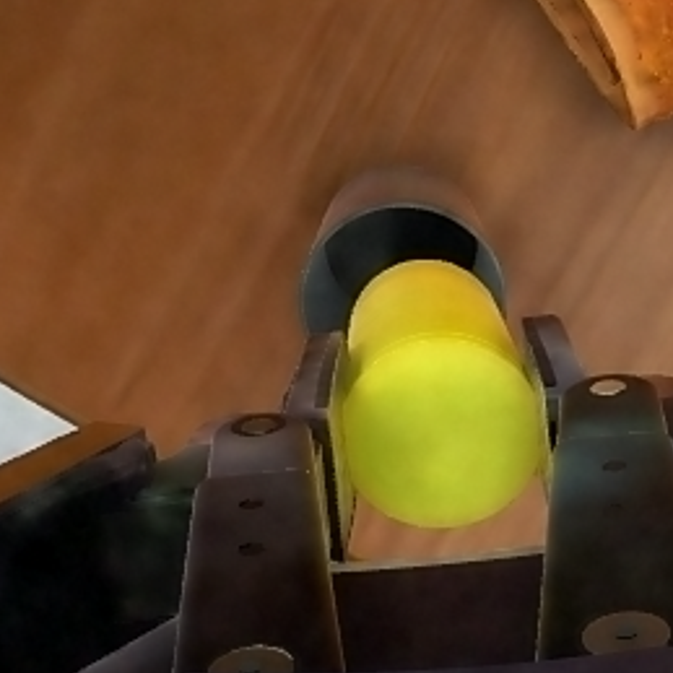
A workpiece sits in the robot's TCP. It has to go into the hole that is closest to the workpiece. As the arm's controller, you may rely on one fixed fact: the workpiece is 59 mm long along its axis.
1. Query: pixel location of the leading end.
(425, 332)

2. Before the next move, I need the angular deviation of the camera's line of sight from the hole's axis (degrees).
15 degrees

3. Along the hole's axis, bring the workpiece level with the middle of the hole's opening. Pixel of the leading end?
(423, 311)

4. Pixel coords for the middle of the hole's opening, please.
(402, 303)

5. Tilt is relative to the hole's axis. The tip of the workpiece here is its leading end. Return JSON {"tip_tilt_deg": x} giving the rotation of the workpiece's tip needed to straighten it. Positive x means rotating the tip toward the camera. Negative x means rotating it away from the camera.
{"tip_tilt_deg": 2}

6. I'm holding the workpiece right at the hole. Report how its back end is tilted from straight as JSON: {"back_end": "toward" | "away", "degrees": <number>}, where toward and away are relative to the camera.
{"back_end": "toward", "degrees": 2}

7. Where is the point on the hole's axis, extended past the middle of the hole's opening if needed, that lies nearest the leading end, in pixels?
(403, 324)

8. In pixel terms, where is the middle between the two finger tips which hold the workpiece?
(439, 388)

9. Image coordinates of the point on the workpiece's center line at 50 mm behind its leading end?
(438, 416)

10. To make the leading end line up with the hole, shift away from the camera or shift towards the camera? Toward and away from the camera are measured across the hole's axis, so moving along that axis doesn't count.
towards

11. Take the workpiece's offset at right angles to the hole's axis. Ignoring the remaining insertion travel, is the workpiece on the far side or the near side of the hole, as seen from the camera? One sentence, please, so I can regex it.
It is on the far side.

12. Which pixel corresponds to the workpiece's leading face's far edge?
(429, 402)

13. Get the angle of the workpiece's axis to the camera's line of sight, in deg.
15 degrees

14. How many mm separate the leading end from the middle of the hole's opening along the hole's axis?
15.4 mm
